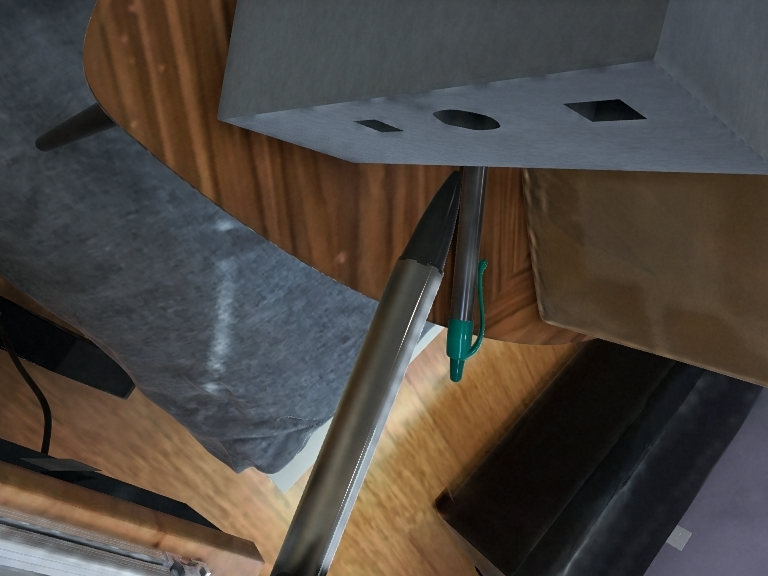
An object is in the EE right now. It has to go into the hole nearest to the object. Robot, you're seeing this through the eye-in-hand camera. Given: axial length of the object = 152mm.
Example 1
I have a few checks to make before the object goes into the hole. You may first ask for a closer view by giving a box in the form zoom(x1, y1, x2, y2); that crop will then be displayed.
zoom(300, 60, 580, 340)
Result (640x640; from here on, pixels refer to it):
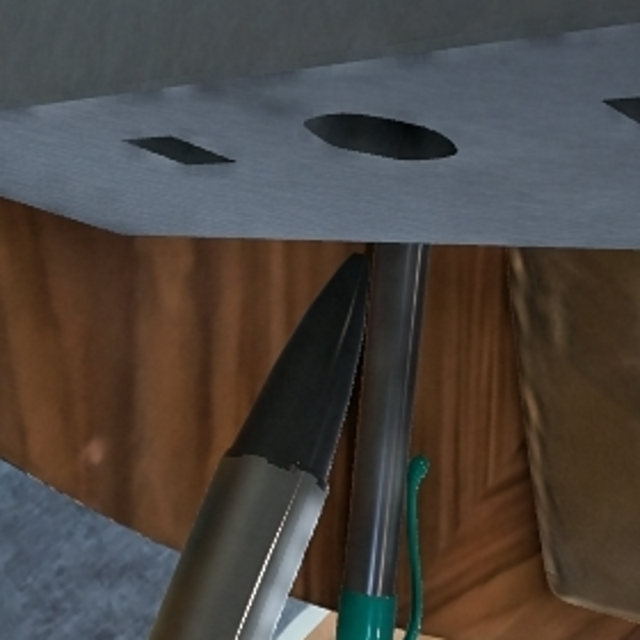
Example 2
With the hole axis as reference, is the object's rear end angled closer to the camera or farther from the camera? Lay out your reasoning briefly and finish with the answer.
If it were straight, the object would be seen about 81° from end-on
It's seen about 69° from end-on
Its rear end leans 81 - 69 = 12° closer to the camera, so its leading end points farther from the camera
So: Closer
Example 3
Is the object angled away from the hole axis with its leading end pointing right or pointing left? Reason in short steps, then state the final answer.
Leading end at (360, 256)
30 mm back along its center line: (223, 606)
If it were straight, that would be at (280, 618)
The difference has a component of 56.2 px left
At about 12.53 px/mm, that's 56.2 / 12.53 = 4.5 mm
Its rear end leans asin(4.5 / 30) = 9° that way, so its leading end points right
So: Right
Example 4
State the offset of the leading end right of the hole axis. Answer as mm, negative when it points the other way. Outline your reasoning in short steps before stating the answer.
Leading end at (360, 256), hole at (379, 138)
Gap along the axis ≈ 8.7 mm
Pushed straight in, it lands at (384, 146)
Its miss has a component of 6.6 px right
Scale that way ≈ 12.85 px/mm
Offset = 6.6 / 12.85 = 0.5 mm
So: +0.5
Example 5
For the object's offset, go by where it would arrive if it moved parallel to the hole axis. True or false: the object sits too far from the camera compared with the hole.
True
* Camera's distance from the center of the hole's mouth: 9.5 cm
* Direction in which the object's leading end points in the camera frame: [0.37, -0.92, 0.10]
